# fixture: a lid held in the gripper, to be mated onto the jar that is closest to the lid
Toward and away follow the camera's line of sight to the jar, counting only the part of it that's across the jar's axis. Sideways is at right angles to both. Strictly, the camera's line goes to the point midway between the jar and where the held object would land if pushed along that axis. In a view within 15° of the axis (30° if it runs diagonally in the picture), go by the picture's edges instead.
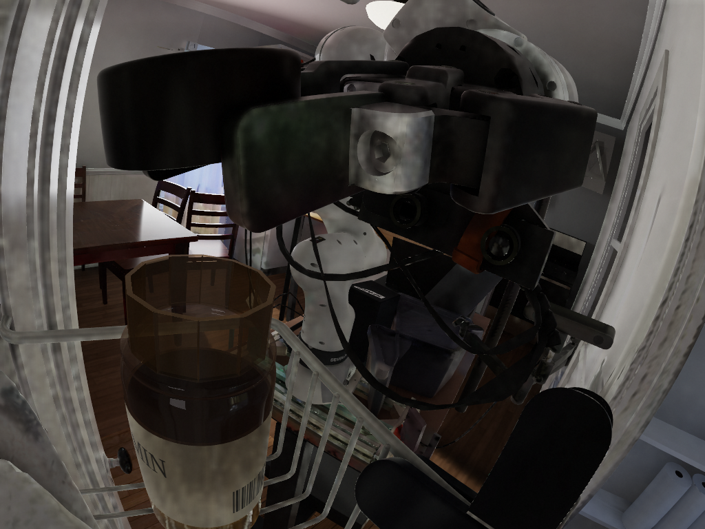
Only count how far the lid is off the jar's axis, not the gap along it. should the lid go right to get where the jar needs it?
yes
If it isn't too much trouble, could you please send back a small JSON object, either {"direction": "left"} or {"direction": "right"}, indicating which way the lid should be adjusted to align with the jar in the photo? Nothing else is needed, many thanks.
{"direction": "right"}
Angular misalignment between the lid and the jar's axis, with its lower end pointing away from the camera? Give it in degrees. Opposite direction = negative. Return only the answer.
8
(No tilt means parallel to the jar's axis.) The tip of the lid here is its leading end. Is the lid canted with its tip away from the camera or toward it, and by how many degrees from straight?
Tip away from the camera, 8°
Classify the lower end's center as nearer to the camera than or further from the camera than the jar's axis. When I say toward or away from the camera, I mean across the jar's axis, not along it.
Further
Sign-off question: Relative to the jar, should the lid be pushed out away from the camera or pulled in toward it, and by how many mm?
In toward the camera, 1 mm
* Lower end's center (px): (202, 142)
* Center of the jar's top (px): (201, 281)
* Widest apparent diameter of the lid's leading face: 196 px
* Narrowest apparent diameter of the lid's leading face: 37 px
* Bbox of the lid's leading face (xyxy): [106, 126, 300, 171]
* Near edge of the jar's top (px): (200, 320)
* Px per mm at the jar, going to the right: 4.0
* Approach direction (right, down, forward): [-0.22, 0.93, 0.31]
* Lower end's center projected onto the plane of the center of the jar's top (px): (188, 277)
